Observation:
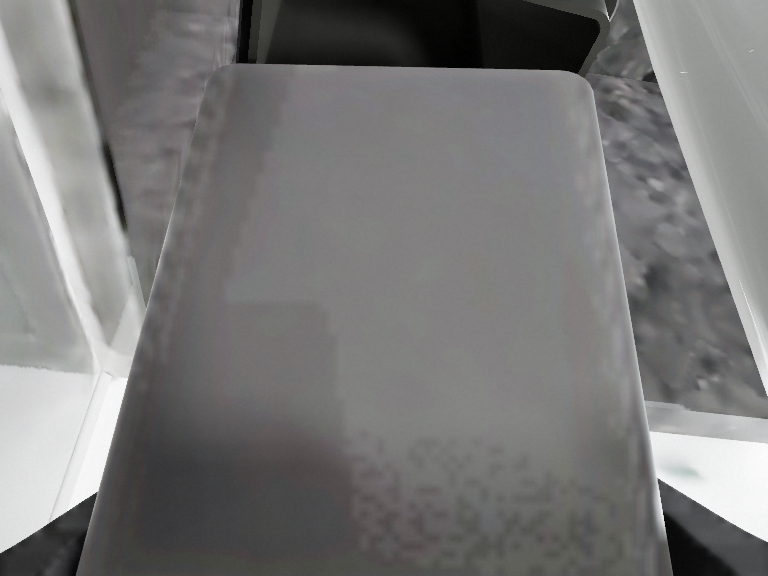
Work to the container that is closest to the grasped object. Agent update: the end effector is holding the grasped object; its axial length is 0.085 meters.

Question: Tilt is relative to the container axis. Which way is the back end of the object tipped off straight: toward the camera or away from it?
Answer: The back end is tipped away from the camera.
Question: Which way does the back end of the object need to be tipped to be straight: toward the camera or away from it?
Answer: The back end needs to be tipped toward the camera.
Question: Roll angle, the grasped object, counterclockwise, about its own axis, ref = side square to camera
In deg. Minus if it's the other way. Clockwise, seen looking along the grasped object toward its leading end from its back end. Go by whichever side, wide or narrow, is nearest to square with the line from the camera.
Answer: 1.5
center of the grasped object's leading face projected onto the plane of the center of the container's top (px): (397, 174)
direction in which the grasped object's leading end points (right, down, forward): [0.05, -0.86, 0.51]
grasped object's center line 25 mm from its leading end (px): (392, 294)
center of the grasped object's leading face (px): (397, 191)
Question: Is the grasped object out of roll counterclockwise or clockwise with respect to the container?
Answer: counterclockwise
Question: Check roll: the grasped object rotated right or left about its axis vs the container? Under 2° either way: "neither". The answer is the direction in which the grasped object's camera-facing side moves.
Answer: left
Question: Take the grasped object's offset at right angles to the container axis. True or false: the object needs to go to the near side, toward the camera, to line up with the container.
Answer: True
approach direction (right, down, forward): [0.04, -0.78, 0.63]
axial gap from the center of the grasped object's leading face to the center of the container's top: 5 mm
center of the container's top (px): (401, 116)
